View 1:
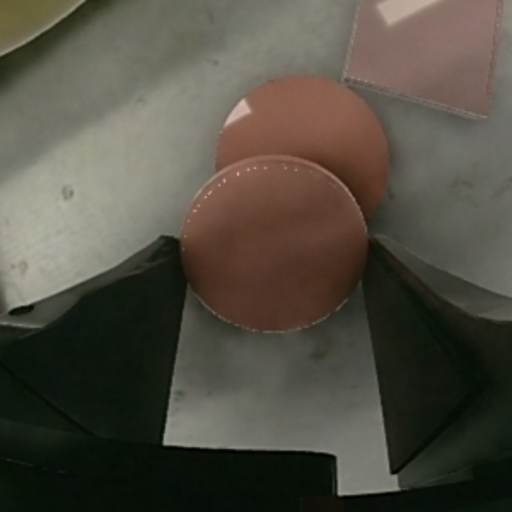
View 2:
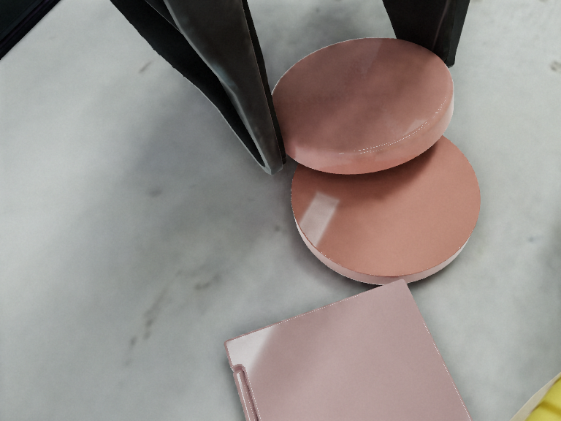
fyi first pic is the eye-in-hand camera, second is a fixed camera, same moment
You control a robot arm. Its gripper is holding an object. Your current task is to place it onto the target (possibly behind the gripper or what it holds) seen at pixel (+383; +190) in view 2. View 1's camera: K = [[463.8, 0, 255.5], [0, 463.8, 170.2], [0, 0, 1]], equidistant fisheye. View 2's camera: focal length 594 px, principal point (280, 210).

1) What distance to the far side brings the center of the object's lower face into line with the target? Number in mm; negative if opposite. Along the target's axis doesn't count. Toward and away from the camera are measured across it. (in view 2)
-25

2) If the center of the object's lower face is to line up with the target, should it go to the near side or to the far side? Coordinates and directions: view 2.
Near side

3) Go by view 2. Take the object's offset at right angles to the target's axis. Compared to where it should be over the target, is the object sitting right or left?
left

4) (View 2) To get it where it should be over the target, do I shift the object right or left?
right

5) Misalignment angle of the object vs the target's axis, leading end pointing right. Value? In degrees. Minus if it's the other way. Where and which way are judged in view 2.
8.8

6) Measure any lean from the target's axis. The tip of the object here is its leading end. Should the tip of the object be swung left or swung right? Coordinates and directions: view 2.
It should be swung left.

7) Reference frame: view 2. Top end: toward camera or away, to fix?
toward

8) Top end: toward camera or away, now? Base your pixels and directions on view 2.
away
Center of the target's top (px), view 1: (302, 162)
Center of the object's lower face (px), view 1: (273, 244)
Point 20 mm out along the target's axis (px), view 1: (307, 162)
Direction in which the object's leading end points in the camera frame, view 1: [0.02, -0.25, 0.97]
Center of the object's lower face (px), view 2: (360, 109)
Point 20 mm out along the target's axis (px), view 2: (388, 151)
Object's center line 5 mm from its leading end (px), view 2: (358, 97)
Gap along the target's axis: 6 mm
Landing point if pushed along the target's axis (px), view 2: (360, 122)
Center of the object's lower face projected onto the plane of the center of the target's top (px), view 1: (273, 240)
